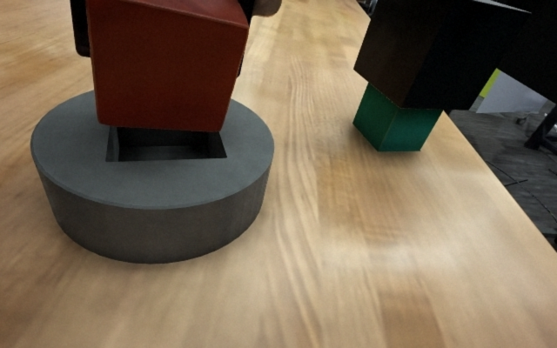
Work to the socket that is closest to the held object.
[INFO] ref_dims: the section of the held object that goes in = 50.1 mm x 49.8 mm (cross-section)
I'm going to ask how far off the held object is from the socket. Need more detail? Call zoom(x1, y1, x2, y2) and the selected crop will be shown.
zoom(60, 0, 330, 270)
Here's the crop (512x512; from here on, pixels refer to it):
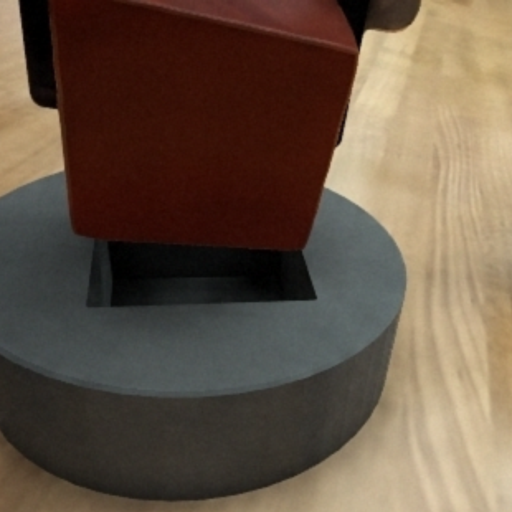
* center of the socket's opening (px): [202, 244]
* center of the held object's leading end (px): [190, 178]
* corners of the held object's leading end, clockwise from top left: [80, 107], [275, 135], [306, 253], [70, 240]
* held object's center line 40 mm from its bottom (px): [205, 16]
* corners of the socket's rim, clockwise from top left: [100, 195], [285, 200], [317, 299], [84, 308]
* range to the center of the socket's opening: 16.4 cm
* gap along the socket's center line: 16.4 mm
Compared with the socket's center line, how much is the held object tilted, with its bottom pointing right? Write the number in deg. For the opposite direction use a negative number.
-6
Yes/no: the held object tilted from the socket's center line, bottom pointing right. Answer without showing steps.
no
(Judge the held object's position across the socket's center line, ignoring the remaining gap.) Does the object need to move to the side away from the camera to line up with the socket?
No
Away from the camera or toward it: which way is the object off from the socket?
away
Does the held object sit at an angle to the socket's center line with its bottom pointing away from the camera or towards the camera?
away
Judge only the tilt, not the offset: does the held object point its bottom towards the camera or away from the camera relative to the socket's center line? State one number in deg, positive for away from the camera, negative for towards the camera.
11
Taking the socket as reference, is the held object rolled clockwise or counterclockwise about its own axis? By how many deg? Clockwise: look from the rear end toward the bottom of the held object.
counterclockwise, 1°
